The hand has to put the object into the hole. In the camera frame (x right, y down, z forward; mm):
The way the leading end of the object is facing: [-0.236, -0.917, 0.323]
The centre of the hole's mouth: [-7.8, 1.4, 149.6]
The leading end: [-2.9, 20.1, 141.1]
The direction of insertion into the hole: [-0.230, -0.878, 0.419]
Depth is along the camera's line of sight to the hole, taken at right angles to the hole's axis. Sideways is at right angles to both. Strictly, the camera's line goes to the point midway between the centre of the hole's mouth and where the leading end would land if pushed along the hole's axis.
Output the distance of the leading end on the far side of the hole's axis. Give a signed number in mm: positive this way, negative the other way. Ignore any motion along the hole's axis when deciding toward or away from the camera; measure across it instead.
0
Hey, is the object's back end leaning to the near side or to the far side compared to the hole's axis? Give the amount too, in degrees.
6° to the far side
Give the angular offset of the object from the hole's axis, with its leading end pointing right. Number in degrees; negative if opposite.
0
